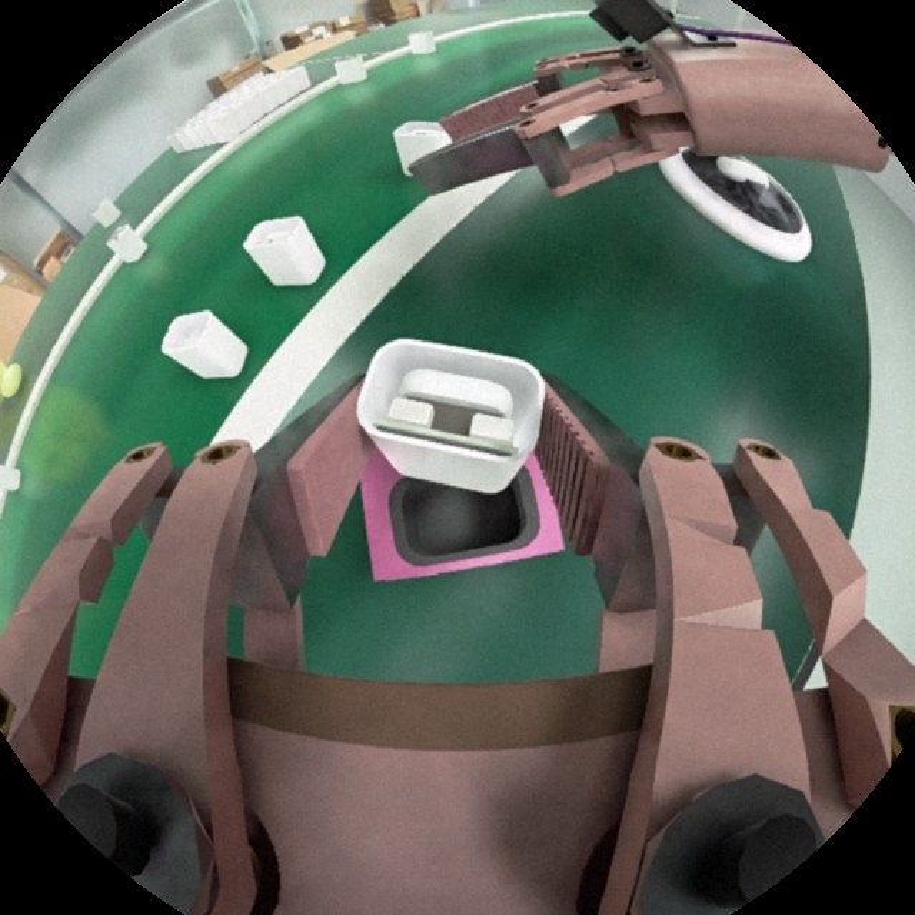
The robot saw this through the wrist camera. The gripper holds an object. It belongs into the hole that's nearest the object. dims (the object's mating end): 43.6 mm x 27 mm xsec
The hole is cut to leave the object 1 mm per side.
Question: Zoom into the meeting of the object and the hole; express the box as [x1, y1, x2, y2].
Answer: [290, 260, 630, 600]
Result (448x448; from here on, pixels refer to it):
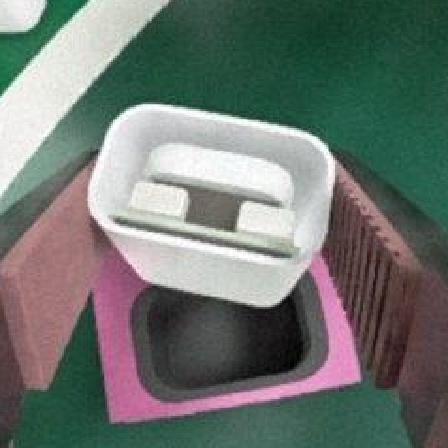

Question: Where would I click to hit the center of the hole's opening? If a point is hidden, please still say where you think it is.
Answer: (227, 331)

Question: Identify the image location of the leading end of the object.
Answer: (216, 249)

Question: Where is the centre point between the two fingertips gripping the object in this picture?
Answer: (214, 189)

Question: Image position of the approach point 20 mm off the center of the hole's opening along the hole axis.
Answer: (220, 323)

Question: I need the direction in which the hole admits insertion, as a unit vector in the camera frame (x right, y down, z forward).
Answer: [0.10, 0.24, 0.97]

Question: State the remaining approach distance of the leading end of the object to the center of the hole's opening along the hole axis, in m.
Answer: Unclear from nearly end-on: roughly 0.0000 to 0.0140 m. A look from the side would help.

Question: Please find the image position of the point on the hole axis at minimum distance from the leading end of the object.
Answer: (223, 327)

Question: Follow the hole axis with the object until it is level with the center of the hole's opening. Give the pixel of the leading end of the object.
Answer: (220, 259)

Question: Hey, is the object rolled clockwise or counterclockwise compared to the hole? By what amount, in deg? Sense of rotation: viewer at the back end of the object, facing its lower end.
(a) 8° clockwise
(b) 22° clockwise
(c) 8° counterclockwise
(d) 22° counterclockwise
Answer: b

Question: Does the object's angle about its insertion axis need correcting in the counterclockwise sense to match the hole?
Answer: Yes.

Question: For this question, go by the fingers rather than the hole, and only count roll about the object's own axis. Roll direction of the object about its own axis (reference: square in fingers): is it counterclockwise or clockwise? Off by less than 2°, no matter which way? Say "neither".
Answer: Clockwise

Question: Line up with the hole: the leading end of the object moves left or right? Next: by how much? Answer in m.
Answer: 0.0020 m right

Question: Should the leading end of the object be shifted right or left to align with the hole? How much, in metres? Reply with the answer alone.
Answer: 0.0020 m right

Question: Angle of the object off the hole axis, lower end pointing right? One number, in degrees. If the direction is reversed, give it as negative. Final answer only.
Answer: -5

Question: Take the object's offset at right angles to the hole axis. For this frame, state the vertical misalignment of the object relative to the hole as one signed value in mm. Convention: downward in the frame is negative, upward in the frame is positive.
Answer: +21.0 mm

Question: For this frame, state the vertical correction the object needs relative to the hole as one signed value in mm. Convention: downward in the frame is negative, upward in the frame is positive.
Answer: -21.0 mm

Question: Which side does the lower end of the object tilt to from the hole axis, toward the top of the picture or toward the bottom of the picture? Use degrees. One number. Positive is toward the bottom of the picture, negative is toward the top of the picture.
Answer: 1
